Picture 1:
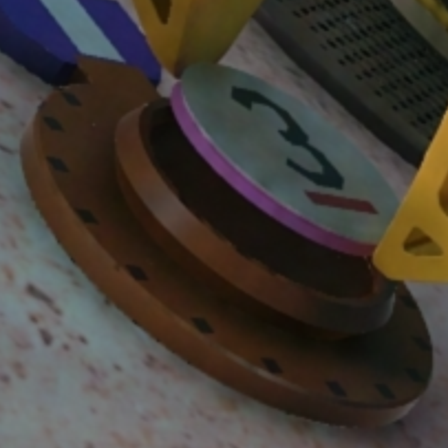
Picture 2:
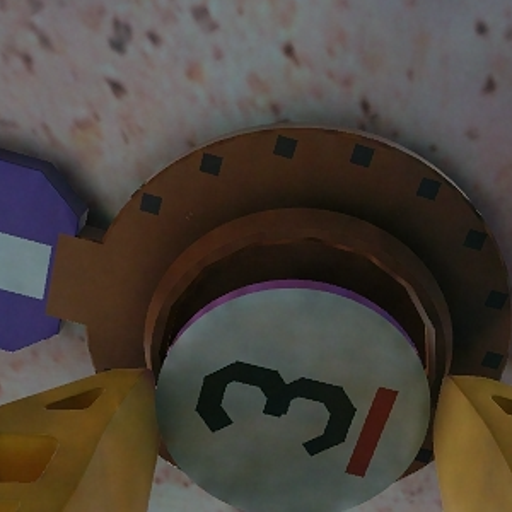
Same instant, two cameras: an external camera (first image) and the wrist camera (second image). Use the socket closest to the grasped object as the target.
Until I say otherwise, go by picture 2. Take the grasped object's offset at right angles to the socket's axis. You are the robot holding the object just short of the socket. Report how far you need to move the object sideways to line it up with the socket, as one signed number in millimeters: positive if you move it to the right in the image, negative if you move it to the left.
+0.8 mm
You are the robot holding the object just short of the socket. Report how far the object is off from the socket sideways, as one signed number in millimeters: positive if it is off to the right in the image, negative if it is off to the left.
-0.8 mm
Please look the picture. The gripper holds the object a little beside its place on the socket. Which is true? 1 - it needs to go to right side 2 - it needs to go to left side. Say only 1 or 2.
1
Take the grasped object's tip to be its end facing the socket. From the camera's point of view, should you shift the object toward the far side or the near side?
The near side
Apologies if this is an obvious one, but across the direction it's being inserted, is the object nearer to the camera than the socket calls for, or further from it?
further
